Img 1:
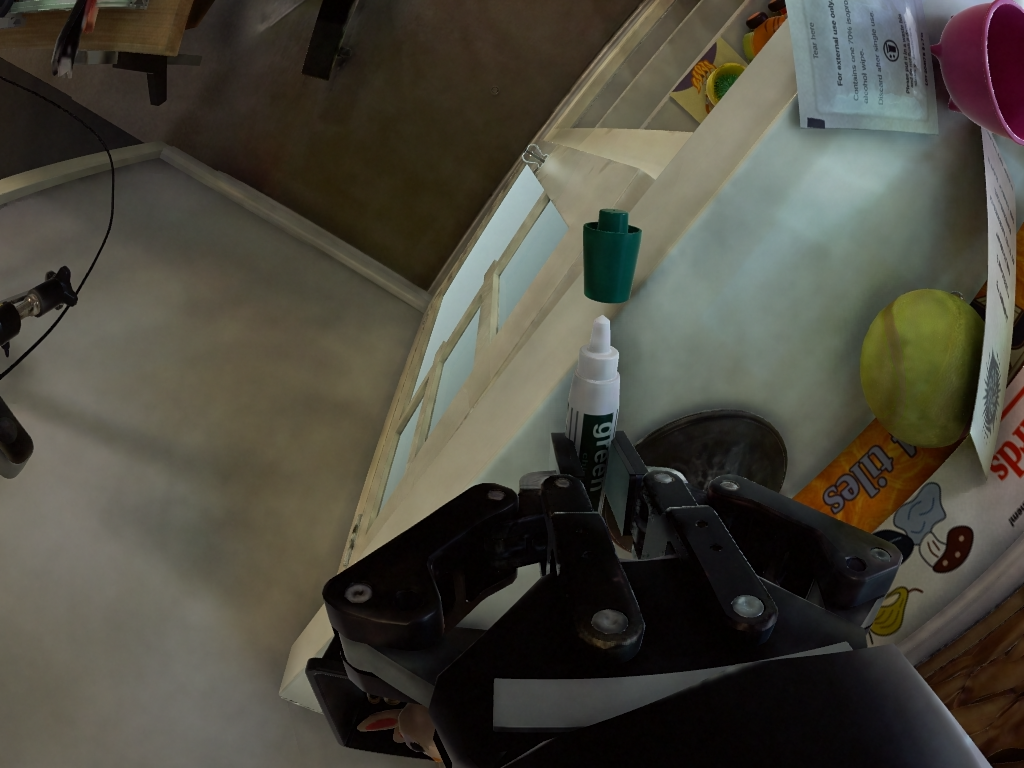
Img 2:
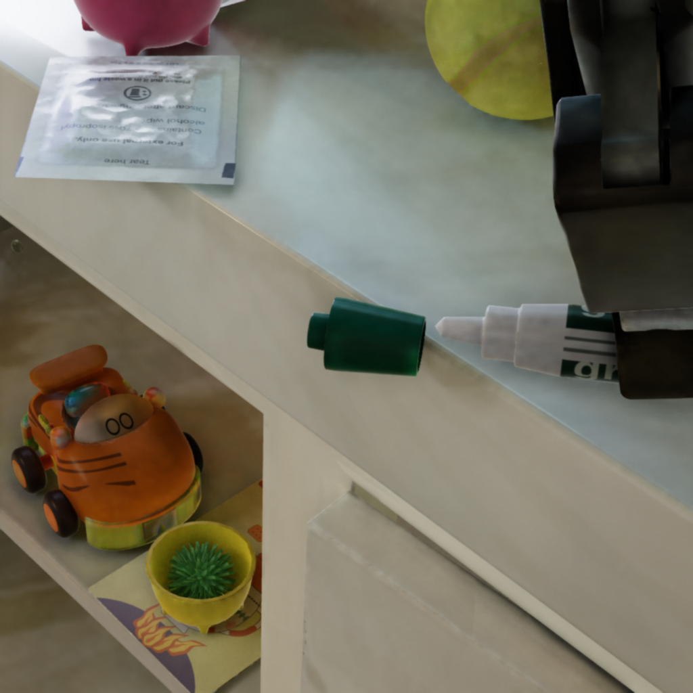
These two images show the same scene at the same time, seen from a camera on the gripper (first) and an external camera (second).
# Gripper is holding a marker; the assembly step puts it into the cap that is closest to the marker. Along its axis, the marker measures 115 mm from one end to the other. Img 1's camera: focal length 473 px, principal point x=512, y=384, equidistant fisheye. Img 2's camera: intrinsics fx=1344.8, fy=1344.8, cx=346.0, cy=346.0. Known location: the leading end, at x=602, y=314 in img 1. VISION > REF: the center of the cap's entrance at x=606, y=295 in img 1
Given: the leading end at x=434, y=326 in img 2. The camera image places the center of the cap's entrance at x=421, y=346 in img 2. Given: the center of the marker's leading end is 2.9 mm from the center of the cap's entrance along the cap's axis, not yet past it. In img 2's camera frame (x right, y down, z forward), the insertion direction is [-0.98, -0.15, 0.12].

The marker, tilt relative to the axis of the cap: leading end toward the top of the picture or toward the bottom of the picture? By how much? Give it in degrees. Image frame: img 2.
down, 2 degrees

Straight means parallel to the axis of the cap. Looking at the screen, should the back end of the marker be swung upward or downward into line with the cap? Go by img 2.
downward

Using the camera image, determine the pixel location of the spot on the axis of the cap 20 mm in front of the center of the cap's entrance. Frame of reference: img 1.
x=600, y=350

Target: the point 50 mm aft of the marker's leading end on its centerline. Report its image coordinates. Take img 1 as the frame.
x=588, y=448

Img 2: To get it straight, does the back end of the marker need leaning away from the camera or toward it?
Away from the camera

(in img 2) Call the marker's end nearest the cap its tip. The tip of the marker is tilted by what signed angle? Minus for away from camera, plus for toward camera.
-2°

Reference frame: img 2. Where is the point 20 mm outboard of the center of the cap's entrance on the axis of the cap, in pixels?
x=501, y=358

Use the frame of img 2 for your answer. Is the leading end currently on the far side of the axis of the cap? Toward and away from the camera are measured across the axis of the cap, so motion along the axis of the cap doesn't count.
no

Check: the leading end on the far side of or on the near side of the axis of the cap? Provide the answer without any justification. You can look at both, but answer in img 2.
near side

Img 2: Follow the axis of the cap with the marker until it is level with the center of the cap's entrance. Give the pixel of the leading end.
x=422, y=324

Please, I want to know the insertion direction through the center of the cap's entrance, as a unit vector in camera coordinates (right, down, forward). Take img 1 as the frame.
[0.02, -0.86, -0.50]

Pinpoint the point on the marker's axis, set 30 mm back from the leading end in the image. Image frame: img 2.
x=559, y=340

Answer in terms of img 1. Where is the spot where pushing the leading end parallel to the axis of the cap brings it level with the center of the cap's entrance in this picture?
x=603, y=305

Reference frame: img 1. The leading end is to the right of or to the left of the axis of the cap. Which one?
left

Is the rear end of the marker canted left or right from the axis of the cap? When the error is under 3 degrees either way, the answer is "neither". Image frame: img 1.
neither

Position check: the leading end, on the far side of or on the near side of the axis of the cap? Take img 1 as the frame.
near side
